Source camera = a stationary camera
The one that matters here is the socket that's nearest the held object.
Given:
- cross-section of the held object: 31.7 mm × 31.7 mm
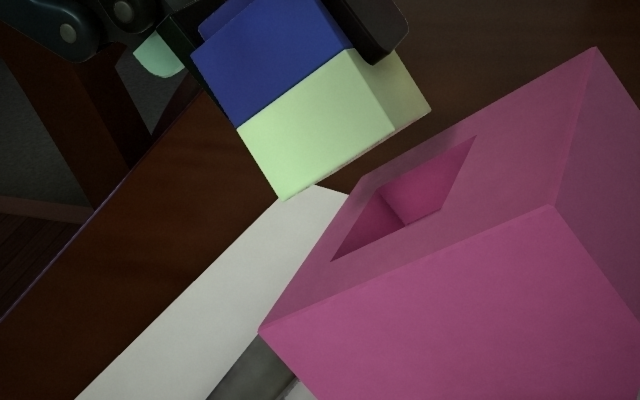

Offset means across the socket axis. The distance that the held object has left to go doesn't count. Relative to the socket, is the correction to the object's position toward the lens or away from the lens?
Toward the lens
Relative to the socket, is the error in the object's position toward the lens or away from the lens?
Away from the lens
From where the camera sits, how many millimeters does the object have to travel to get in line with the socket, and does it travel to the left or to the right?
2 mm, to the right
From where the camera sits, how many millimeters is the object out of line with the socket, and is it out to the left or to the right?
2 mm, to the left
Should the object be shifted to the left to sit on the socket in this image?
No
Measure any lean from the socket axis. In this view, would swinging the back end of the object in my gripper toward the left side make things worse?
No
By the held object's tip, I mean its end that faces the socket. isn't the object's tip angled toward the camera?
yes
